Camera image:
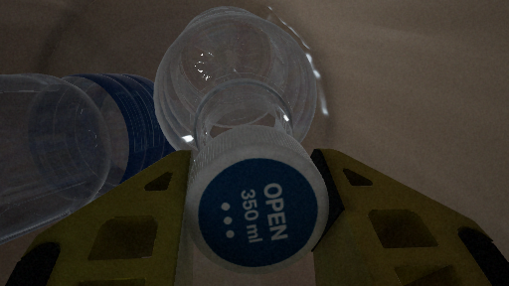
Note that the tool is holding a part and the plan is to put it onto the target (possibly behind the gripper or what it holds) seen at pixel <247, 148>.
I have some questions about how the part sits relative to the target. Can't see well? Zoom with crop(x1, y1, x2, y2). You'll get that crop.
crop(100, 80, 300, 280)
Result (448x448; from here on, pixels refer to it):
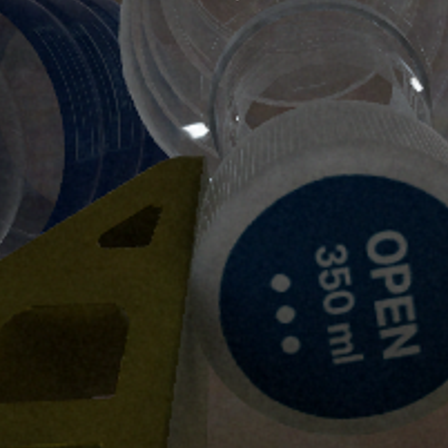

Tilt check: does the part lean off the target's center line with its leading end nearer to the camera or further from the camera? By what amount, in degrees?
5 degrees further

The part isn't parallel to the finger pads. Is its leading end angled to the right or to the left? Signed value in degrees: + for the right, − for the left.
0

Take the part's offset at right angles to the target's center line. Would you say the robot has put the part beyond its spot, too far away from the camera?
Yes

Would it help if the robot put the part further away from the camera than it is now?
No
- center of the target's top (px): (329, 151)
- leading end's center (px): (341, 236)
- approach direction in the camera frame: [-0.11, -0.37, 0.92]
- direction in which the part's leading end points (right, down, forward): [-0.09, -0.29, 0.95]
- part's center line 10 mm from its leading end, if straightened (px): (352, 287)
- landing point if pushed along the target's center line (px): (330, 184)
